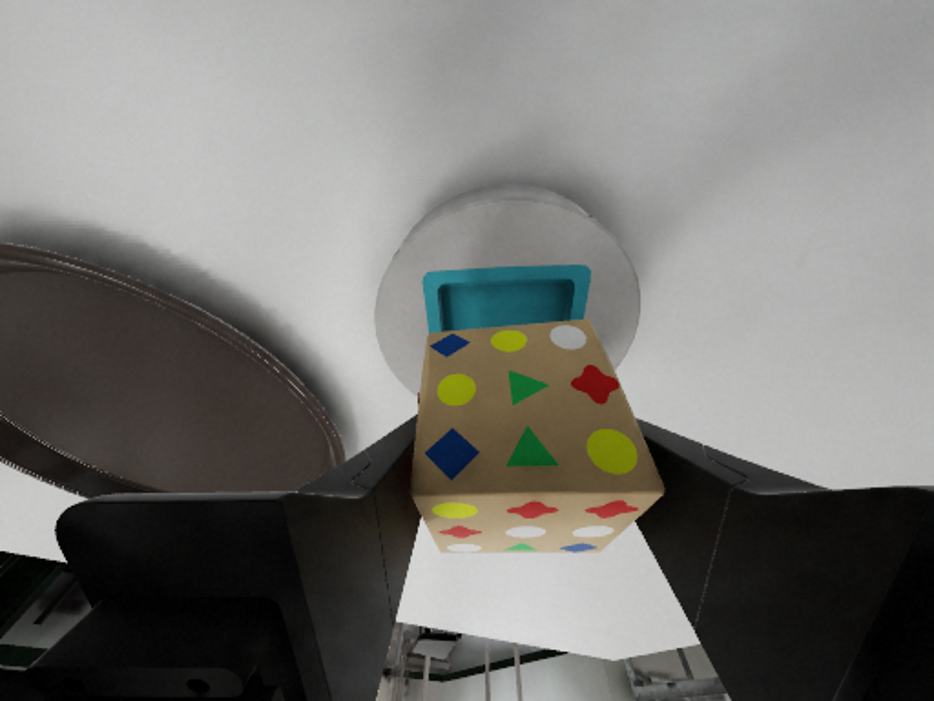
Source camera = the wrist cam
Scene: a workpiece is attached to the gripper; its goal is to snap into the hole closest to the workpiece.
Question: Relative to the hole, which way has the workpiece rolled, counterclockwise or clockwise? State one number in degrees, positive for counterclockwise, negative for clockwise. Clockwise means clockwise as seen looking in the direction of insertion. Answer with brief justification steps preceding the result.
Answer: Across its leading end, its midline runs from (441, 380) to (578, 370)
Matched to the hole, that would run from (440, 378) to (577, 372)
So it's rolled about 3° counterclockwise
Final answer: 3
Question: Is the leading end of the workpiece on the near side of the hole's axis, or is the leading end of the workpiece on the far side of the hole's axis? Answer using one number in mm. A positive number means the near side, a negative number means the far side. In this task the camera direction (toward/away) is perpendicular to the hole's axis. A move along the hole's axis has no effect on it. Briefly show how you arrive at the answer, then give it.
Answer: Leading end at (508, 375), hole at (504, 338)
Gap along the axis ≈ 25.1 mm
Pushed straight in, it lands at (503, 340)
Its miss has a component of 1.4 px to the far side
Scale that way ≈ 1.73 px/mm
Offset = 1.4 / 1.73 = 0.8 mm
Final answer: -0.8
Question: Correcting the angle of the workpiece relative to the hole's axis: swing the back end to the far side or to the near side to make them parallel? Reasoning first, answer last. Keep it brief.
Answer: Leading end at (508, 375)
50 mm back along its center line: (523, 507)
If it were straight, that would be at (524, 496)
The difference has a component of 13.0 px to the far side
At about 1.77 px/mm, that's 13.0 / 1.77 = 7.3 mm
Its back end leans asin(7.3 / 50) = 8° that way, so its leading end points to the near side
Final answer: Near side
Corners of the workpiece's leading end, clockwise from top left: (427, 330), (589, 316), (570, 409), (451, 416)
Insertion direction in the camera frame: [0.02, -0.60, 0.80]
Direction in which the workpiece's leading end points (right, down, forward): [0.01, -0.71, 0.70]
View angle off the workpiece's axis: 50°
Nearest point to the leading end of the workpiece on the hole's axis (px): (509, 374)
